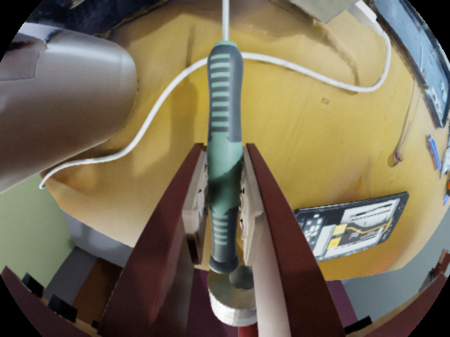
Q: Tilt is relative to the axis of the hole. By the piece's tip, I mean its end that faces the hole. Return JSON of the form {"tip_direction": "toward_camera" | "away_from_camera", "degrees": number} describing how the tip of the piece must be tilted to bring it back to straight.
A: {"tip_direction": "away_from_camera", "degrees": 9}
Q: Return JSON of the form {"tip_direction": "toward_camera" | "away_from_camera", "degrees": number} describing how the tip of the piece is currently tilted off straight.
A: {"tip_direction": "toward_camera", "degrees": 9}
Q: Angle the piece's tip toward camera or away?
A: away
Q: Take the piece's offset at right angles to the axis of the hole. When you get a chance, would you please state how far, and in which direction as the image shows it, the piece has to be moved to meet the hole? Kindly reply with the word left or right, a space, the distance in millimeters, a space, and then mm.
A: right 11.1 mm
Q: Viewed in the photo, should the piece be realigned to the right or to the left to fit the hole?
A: Right
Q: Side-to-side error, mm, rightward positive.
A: -11.1 mm
